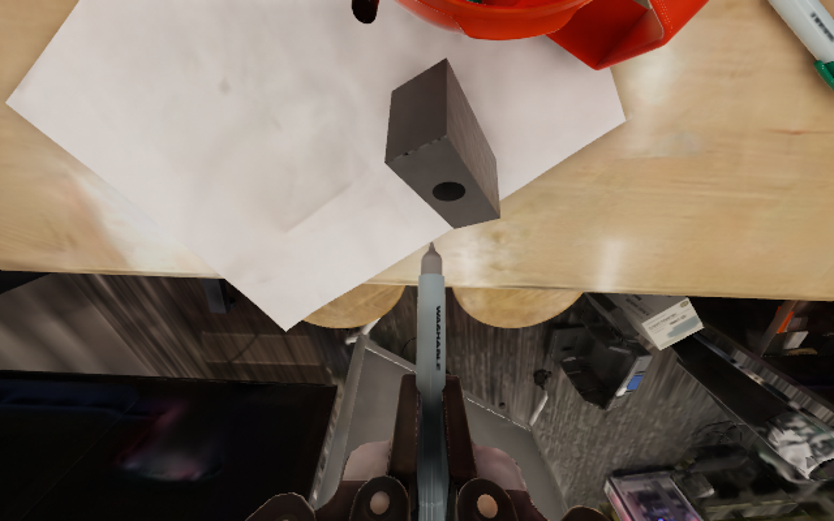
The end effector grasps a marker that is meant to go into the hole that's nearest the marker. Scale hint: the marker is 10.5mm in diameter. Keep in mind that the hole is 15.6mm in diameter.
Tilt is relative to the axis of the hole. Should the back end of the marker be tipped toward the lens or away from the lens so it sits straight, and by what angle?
Toward the lens, 3°
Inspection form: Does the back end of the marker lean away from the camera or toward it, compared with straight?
The back end leans 3° away from the camera.
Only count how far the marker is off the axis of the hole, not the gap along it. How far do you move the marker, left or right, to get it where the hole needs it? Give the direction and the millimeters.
7 mm right
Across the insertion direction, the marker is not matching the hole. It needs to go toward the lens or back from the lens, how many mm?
Back from the lens, 7 mm.
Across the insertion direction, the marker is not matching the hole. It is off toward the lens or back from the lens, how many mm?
Toward the lens, 7 mm.
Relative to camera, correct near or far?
Far
